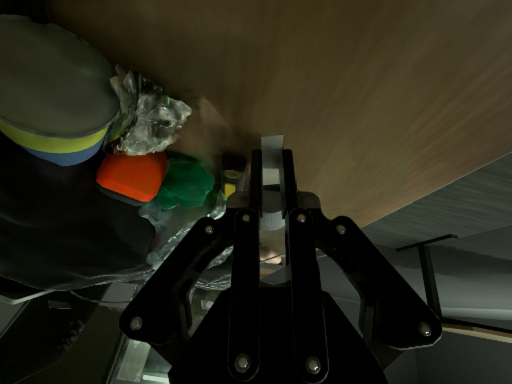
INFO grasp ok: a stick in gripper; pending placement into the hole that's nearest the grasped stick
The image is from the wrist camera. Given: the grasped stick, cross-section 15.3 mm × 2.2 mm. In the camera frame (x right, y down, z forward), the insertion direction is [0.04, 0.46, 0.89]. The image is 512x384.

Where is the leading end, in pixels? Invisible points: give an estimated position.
(269, 183)
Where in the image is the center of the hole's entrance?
(269, 188)
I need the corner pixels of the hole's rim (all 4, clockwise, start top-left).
(259, 184), (281, 187), (280, 191), (258, 189)
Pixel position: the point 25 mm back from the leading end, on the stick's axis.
(270, 165)
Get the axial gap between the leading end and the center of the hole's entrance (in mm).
4 mm
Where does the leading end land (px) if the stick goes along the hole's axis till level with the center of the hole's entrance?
(269, 186)
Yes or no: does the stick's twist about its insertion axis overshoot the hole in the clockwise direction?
No
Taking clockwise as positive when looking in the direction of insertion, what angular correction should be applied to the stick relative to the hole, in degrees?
14°
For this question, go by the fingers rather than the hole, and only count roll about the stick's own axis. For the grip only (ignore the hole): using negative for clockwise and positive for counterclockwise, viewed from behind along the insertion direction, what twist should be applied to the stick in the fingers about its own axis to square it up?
-6°
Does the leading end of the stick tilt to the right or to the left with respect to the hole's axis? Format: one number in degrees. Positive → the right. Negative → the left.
-1
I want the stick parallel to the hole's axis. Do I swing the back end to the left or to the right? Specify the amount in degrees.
Left, 1°
